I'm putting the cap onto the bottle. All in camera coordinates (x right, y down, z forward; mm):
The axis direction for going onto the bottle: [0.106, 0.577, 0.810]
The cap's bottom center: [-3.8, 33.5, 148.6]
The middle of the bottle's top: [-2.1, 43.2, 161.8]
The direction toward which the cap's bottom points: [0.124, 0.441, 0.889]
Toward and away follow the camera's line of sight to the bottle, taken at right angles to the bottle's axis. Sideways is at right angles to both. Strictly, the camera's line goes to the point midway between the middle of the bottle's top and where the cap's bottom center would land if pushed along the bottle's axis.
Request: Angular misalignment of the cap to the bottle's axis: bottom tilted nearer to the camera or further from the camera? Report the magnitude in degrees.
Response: 8° further

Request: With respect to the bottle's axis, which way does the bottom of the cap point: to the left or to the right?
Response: Right

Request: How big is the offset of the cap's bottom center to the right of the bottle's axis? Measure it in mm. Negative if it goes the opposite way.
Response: 0.1
